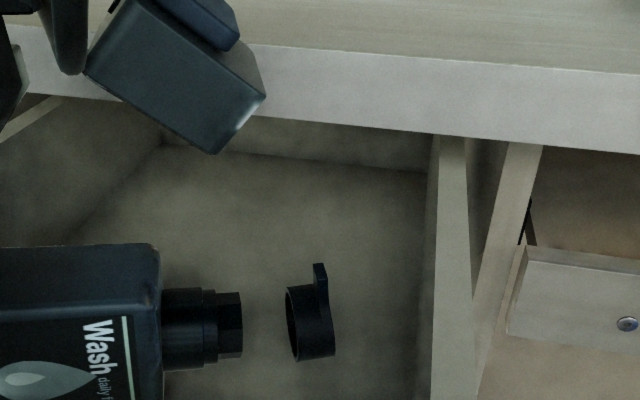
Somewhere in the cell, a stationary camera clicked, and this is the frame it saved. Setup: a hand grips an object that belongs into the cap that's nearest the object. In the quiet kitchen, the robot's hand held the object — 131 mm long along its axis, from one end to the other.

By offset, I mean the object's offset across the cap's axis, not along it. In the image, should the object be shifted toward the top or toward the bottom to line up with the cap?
Toward the bottom
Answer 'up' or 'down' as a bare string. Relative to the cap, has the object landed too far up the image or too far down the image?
up
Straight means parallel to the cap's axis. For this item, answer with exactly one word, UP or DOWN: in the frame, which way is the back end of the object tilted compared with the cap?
UP
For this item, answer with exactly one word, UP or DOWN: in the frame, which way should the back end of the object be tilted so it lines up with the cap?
DOWN
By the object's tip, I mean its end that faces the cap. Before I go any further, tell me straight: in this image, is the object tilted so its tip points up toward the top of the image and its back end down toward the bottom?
No
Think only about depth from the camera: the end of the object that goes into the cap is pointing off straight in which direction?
Away from the camera
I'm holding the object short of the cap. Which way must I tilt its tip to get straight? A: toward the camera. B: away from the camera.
A
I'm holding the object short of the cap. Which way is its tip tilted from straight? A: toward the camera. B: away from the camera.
B
